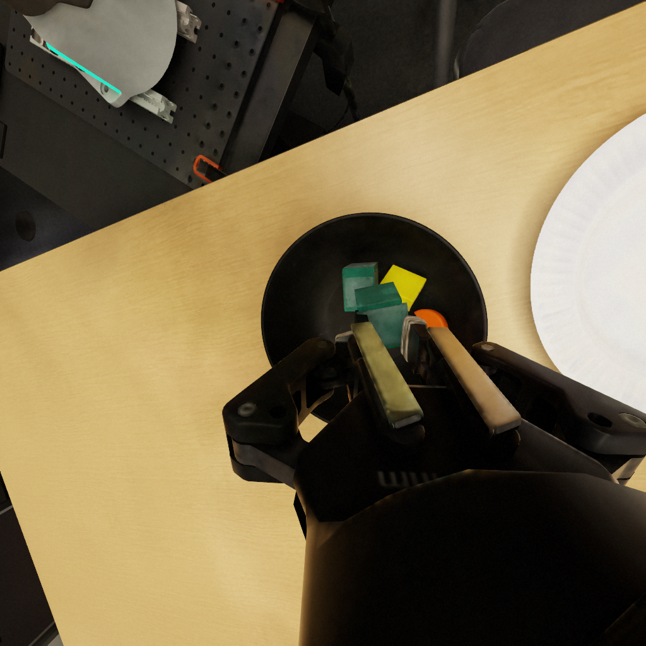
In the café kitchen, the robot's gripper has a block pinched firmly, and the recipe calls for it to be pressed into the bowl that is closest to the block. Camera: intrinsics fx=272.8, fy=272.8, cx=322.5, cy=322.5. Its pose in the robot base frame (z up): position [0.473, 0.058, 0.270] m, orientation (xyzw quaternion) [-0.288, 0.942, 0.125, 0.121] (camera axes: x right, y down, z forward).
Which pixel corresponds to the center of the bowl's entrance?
(360, 330)

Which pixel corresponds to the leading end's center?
(377, 307)

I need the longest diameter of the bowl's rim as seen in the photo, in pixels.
222

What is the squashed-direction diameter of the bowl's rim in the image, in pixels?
212

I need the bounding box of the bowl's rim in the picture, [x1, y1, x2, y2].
[263, 216, 482, 431]

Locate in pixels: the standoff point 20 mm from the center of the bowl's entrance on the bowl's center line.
(355, 336)

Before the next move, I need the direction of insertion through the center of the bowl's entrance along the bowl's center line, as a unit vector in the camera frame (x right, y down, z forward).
[0.30, -0.17, 0.94]

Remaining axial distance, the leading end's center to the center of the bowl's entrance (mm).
Unclear from nearly end-on: probably 7 to 29 mm. A look from the side would settle it.

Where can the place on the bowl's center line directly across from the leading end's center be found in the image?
(357, 333)

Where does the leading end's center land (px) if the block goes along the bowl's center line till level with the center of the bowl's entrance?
(378, 305)

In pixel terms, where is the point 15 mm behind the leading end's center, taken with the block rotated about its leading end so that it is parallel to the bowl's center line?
(374, 310)

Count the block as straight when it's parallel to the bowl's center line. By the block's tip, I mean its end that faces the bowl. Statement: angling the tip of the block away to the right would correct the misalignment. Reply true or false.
true

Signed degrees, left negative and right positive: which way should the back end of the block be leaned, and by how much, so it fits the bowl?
-14°

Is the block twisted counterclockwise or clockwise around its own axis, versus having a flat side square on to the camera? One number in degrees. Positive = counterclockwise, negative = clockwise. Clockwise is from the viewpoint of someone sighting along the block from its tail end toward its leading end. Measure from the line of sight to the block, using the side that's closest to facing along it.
-6

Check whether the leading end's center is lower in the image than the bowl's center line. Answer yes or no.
No

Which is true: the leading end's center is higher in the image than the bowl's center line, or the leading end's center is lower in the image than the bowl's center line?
Higher

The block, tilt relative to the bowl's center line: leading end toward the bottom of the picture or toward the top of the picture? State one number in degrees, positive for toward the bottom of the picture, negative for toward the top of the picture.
-20

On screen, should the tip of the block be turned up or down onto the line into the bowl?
down

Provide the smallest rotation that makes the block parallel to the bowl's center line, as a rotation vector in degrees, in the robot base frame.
[9, 23, 0]

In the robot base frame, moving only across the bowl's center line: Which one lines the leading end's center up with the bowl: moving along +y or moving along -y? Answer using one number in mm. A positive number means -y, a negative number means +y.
-23.7

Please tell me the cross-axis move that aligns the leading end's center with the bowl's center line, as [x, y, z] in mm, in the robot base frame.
[0.8, 23.7, 0.0]

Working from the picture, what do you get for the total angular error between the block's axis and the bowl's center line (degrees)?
24
